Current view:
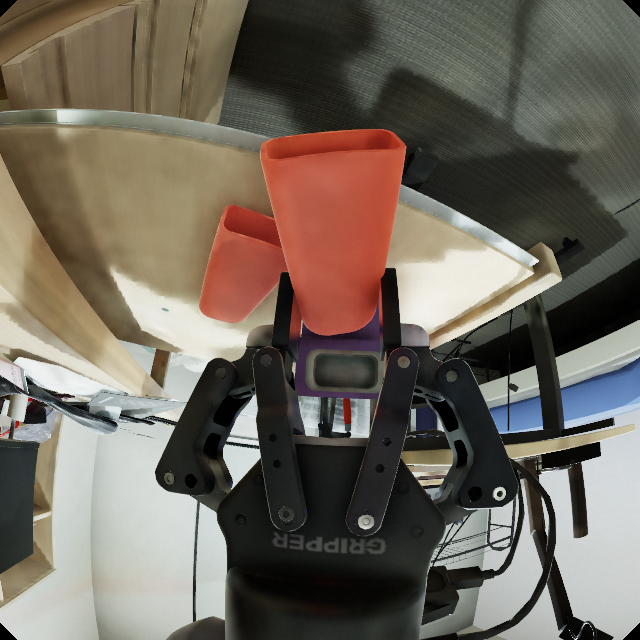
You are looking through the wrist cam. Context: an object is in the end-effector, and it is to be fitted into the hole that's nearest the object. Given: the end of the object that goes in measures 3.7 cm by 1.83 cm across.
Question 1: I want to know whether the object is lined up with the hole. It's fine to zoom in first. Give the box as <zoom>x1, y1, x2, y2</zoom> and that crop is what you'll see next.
<zoom>220, 110, 580, 470</zoom>
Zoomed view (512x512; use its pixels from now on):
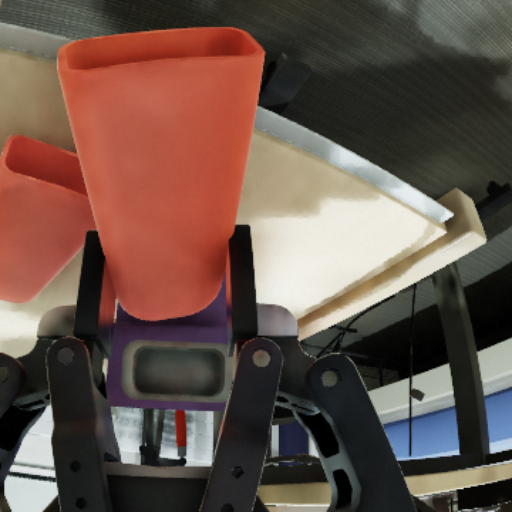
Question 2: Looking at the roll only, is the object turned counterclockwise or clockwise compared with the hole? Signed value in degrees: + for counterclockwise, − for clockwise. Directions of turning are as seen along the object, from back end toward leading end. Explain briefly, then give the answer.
Across its leading end, its midline runs from (143, 307) to (192, 300)
Matched to the hole, that would run from (143, 303) to (192, 304)
So it's rolled about 12° counterclockwise
Final answer: 12
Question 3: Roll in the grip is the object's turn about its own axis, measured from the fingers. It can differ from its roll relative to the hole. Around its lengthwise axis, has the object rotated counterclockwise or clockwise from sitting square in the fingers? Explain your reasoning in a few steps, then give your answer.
Across its leading end, its midline runs from (143, 307) to (192, 300)
Square in the fingers, that would run from (143, 303) to (192, 304)
So it's rolled about 11° counterclockwise
Final answer: counterclockwise
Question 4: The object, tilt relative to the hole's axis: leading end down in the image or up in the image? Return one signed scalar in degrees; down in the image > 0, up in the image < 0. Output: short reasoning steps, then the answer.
Leading end at (167, 303)
50 mm back along its center line: (165, 211)
If it were straight, that would be at (169, 268)
The difference has a component of 61.5 px up in the image
At about 3.25 px/mm, that's 61.5 / 3.25 = 18.9 mm
Its back end leans asin(18.9 / 50) = 22° that way, so its leading end points down in the image
Final answer: 22
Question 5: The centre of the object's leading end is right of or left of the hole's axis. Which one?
left
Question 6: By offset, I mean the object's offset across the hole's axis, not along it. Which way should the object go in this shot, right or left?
It should go right.
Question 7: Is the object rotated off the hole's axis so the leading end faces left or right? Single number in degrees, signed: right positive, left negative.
1
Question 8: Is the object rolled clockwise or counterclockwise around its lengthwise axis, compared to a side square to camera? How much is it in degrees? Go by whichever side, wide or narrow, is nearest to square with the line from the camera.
counterclockwise, 8°
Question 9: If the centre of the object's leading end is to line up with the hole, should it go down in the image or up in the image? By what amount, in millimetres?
down, 25.7 mm
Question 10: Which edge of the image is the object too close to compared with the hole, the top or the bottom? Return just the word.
top
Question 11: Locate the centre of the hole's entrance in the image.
(178, 371)
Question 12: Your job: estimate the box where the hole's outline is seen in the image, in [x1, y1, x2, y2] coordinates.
[131, 345, 225, 397]
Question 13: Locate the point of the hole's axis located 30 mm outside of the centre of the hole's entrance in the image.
(181, 367)
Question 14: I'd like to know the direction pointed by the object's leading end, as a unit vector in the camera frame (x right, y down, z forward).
[0.06, 0.56, 0.82]
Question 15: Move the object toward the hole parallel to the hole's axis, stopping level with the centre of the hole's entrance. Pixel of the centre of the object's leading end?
(167, 311)
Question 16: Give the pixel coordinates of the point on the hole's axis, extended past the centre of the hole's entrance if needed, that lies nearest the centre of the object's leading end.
(180, 369)
